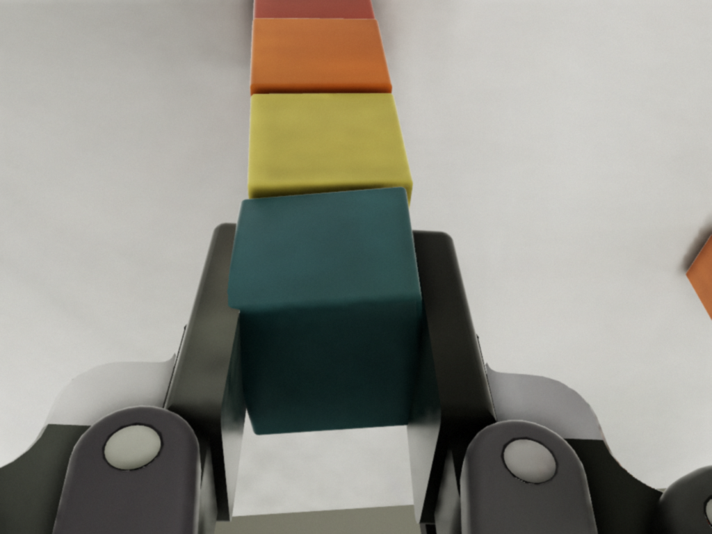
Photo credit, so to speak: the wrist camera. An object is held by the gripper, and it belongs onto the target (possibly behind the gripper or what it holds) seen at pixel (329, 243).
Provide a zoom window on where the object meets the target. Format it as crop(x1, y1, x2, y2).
crop(100, 134, 500, 534)
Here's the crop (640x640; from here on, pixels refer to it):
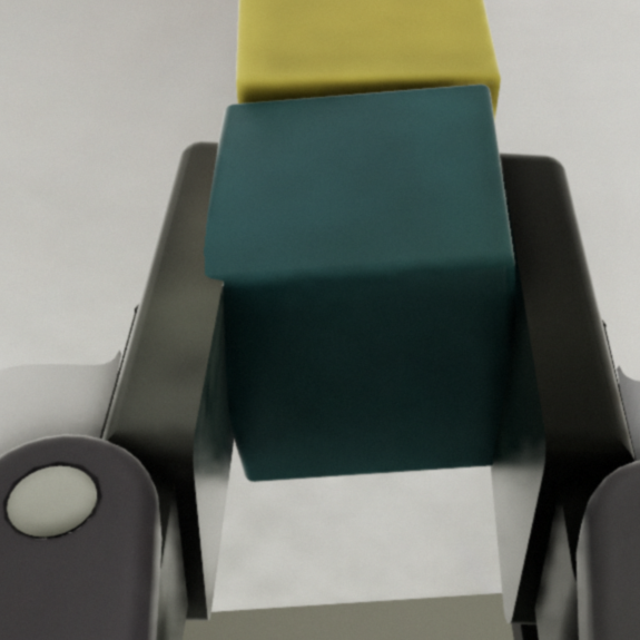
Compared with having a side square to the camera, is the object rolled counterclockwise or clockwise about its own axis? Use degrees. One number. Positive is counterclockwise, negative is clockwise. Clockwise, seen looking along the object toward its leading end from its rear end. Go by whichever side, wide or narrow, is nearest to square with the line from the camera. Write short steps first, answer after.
Across its leading end, its midline runs from (247, 204) to (493, 185)
Square to the camera, that would run from (245, 193) to (493, 197)
So it's rolled about 7° counterclockwise
Final answer: 7
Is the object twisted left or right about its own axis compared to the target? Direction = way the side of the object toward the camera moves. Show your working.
Across its leading end, its midline runs from (247, 204) to (493, 185)
Matched to the target, that would run from (245, 192) to (493, 197)
So it's rolled about 7° left
Final answer: left
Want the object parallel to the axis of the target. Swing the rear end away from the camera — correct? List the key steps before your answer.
If it were straight, the object would be seen about 46° from end-on
It's seen about 38° from end-on
Its rear end leans 46 - 38 = 8° towards the camera, so its leading end points away from the camera
Final answer: yes
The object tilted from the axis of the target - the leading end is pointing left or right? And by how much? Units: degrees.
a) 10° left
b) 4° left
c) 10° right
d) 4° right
d
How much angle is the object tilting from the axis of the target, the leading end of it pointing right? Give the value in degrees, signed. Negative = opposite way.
4
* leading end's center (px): (370, 195)
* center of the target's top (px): (367, 175)
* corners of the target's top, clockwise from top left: (233, 81), (504, 76), (478, 252), (249, 260)
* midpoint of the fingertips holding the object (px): (370, 228)
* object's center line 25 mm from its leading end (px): (367, 379)
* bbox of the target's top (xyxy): [233, 76, 504, 260]
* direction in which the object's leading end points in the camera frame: [-0.02, -0.63, 0.77]
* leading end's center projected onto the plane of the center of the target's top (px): (368, 176)
